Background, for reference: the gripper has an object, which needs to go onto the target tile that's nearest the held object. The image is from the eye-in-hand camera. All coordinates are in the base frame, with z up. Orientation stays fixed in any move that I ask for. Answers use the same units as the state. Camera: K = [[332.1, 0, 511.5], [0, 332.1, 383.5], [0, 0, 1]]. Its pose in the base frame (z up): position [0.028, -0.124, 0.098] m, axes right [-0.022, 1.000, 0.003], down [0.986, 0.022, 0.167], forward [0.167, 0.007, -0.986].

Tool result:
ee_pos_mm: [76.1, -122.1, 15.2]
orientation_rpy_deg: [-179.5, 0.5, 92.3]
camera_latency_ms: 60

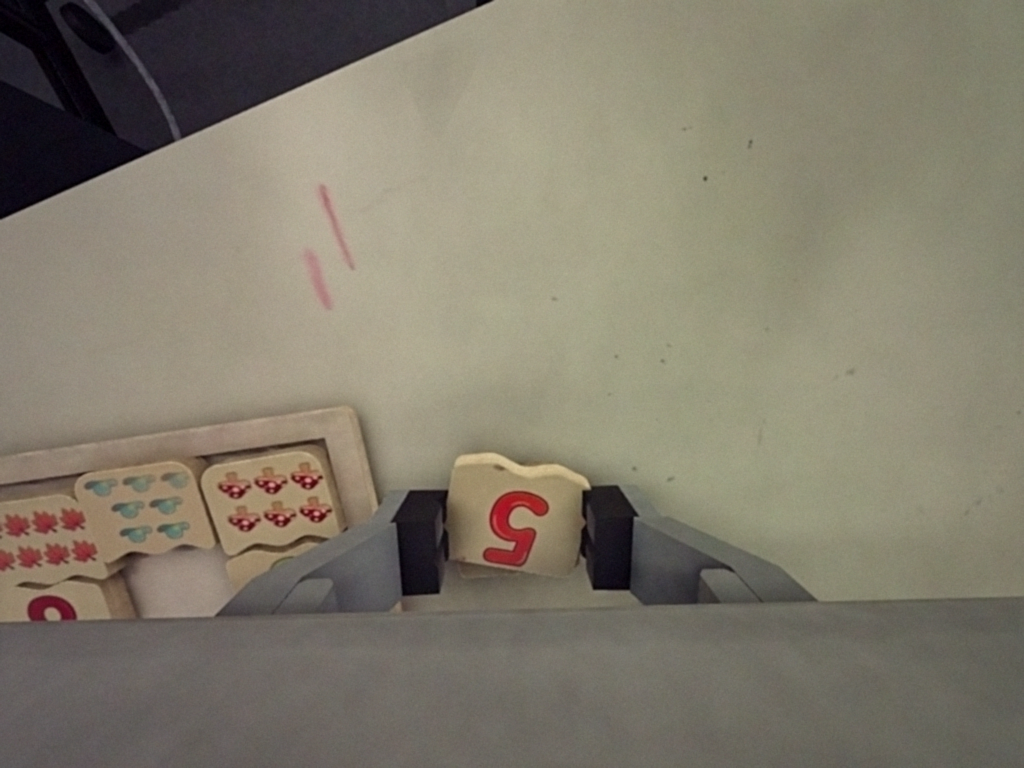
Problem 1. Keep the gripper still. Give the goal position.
[76.1, -122.1, 15.2]

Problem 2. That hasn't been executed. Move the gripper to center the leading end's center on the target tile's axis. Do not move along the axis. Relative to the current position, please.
[8.8, 0.5, 0.0]

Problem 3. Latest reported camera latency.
60 ms
